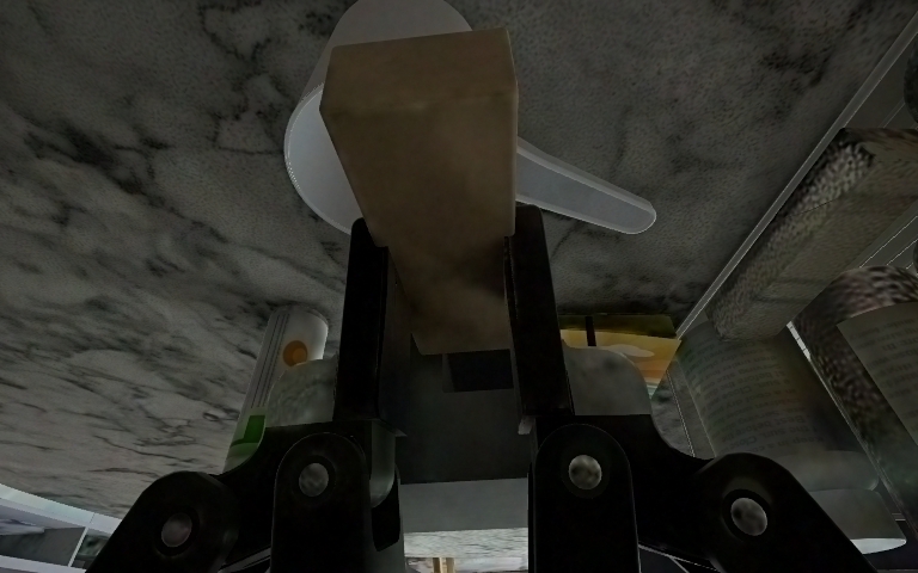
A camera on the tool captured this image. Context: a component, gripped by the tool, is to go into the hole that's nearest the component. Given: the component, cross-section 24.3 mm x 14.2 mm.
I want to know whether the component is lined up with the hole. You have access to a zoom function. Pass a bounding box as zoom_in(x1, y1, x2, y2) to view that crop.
zoom_in(220, 0, 780, 560)
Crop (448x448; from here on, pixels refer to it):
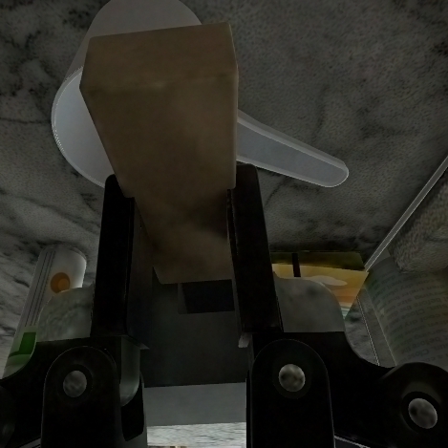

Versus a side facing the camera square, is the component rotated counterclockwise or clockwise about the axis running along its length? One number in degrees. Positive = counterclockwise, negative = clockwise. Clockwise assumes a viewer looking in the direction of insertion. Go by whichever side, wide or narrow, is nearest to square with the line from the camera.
-7

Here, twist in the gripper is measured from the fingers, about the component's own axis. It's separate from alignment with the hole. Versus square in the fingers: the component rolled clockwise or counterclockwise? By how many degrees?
1° counterclockwise

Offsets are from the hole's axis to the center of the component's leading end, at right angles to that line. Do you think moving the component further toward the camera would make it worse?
No

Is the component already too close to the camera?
No

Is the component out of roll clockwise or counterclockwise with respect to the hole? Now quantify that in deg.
0°

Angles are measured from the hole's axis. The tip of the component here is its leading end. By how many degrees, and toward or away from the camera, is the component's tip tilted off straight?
7 degrees, away from the camera.

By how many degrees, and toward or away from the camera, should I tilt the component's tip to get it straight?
7 degrees, toward the camera.
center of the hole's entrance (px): [215, 291]
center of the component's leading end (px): [195, 263]
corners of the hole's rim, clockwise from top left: [177, 274], [250, 268], [256, 309], [177, 314]
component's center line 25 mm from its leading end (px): [188, 223]
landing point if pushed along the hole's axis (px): [197, 273]
